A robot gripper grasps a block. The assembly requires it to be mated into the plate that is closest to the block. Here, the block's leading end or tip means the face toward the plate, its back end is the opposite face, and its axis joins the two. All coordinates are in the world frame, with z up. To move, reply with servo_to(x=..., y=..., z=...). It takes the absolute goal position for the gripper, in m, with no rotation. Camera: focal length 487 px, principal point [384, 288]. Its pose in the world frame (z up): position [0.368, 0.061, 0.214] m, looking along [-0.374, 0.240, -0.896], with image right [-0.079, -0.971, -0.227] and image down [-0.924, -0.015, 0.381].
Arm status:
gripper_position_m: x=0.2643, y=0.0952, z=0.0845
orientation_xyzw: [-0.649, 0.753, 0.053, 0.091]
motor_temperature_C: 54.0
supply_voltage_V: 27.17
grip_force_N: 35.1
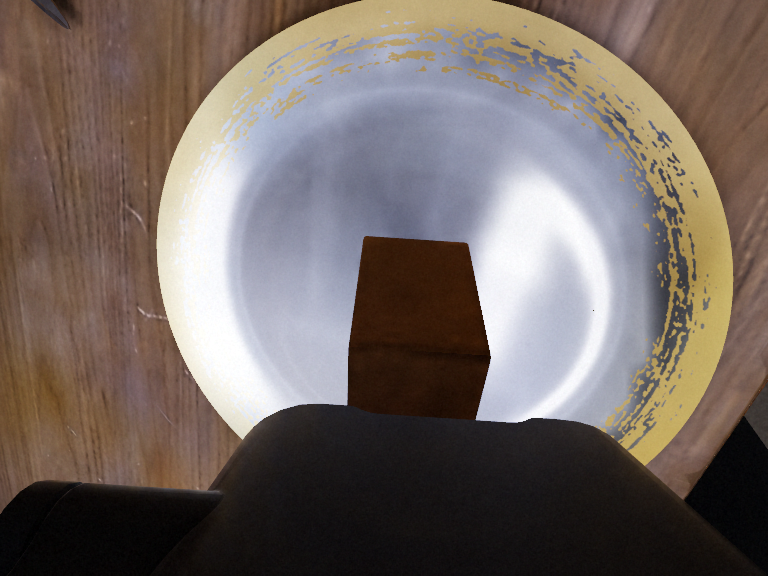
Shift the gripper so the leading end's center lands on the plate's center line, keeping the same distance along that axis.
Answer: servo_to(x=0.2590, y=0.1009, z=0.0845)

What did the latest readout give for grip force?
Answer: 35.1 N
